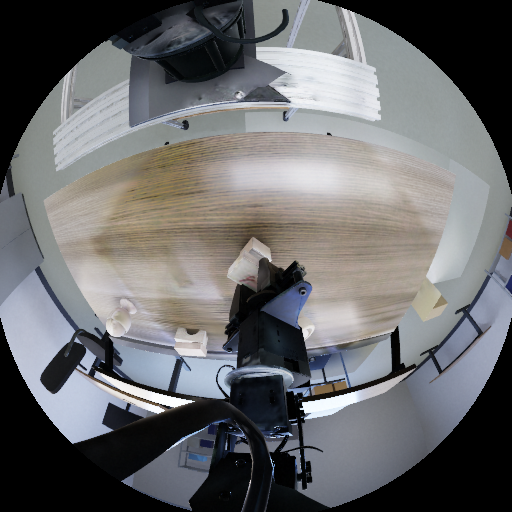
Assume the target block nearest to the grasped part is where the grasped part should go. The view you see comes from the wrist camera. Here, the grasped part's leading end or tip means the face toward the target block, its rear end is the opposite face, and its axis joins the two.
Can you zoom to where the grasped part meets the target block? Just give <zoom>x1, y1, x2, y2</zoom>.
<zoom>200, 200, 300, 300</zoom>
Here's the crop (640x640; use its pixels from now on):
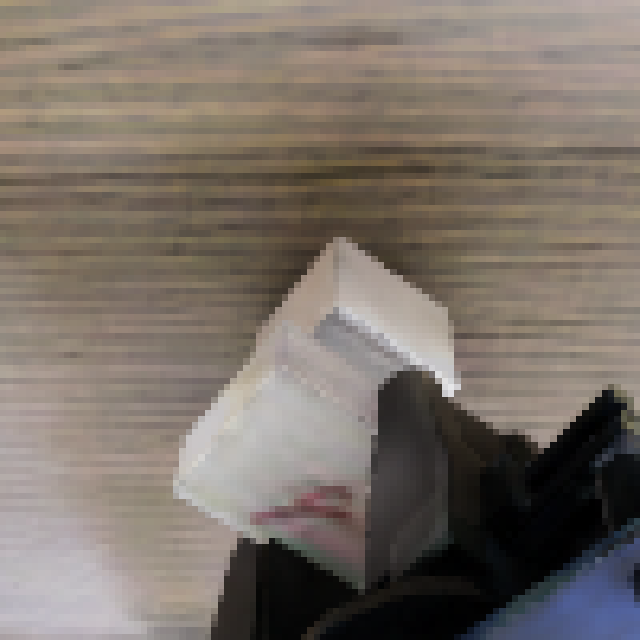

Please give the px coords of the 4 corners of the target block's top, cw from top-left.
(334, 303), (462, 388), (365, 489), (241, 413)

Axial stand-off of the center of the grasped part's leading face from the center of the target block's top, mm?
19.4 mm

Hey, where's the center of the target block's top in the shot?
(350, 401)

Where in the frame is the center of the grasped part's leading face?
(377, 472)

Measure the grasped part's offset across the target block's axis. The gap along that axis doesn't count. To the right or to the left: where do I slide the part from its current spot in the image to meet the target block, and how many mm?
To the left, 4.7 mm

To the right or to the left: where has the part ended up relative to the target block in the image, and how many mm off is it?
To the right, 4.7 mm

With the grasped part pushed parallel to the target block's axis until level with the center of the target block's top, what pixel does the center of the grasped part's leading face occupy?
(376, 409)

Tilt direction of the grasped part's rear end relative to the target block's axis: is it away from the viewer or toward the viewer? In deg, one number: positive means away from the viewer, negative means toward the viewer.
-1

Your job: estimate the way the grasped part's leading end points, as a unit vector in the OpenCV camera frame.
[-0.01, -0.49, 0.87]
